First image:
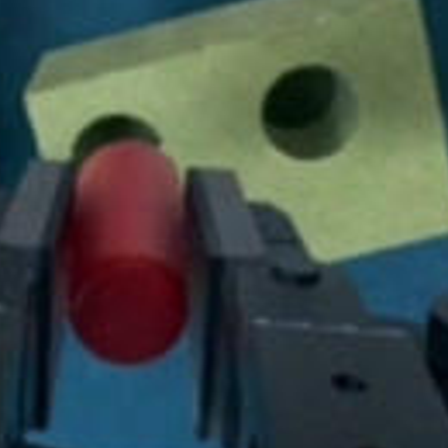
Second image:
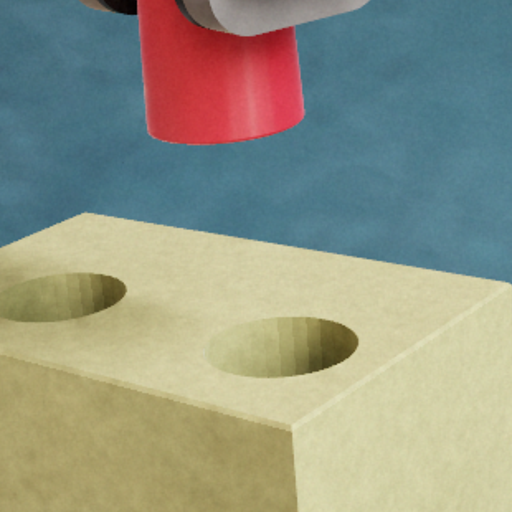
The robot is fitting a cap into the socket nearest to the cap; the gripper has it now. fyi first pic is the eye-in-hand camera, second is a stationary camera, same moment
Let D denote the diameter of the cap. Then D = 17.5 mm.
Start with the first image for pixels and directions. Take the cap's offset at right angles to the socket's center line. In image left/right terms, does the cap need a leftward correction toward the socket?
Yes
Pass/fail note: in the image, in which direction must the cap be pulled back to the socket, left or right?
Left
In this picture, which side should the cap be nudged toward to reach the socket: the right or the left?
It should be nudged toward the left.
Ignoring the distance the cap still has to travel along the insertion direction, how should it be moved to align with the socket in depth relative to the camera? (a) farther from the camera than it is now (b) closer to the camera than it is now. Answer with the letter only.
a
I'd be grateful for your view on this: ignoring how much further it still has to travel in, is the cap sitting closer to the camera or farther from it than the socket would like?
closer
